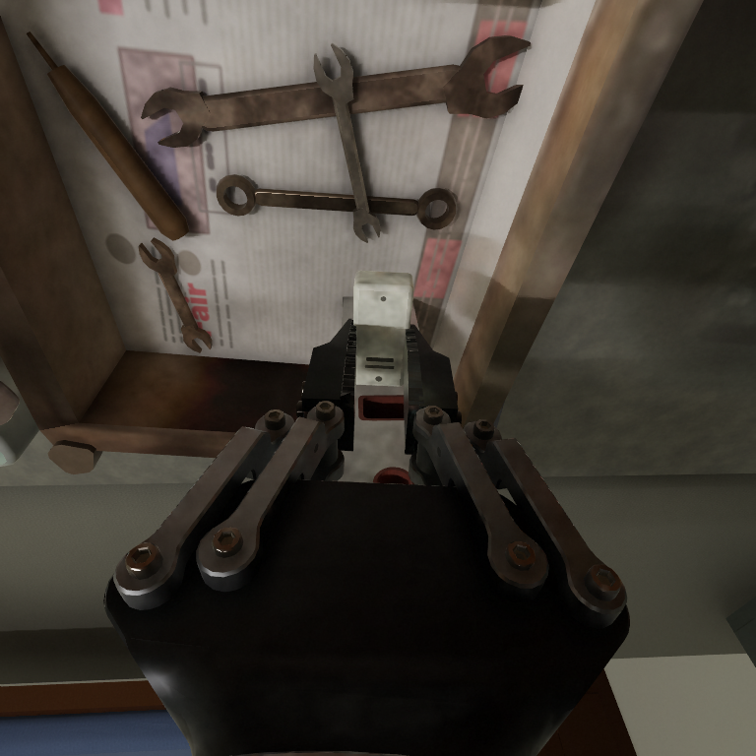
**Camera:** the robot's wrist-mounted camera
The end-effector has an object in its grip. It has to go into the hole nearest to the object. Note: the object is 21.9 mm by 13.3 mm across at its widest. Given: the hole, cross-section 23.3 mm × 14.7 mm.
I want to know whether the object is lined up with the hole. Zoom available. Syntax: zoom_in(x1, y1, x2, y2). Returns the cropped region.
zoom_in(250, 220, 500, 470)
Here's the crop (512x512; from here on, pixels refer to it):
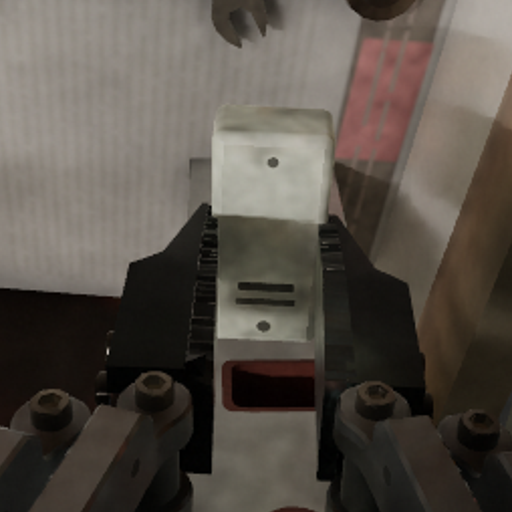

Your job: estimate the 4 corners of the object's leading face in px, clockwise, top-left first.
[214, 303], [312, 307], [314, 346], [210, 341]

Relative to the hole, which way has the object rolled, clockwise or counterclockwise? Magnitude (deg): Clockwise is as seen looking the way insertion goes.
Clockwise, 4 degrees

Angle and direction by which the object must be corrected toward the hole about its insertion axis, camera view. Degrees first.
4° counterclockwise

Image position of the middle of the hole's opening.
[281, 385]

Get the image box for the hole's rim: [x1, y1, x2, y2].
[230, 363, 333, 407]

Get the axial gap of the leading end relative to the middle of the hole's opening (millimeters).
24 mm

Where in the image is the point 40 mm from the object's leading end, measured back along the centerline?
[272, 158]

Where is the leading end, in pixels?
[263, 324]

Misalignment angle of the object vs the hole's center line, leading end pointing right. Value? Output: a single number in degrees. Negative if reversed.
0

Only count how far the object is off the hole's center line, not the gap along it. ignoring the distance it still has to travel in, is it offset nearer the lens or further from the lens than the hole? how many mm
nearer the lens, 6 mm

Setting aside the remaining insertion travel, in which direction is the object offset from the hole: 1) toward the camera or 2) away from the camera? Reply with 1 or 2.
1

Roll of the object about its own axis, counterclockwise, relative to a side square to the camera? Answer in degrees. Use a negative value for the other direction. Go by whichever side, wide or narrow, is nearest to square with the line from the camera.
1

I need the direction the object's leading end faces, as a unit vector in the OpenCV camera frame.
[-0.04, 0.77, 0.64]

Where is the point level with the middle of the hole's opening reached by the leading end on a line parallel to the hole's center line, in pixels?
[259, 401]

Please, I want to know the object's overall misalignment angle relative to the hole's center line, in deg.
1 degree
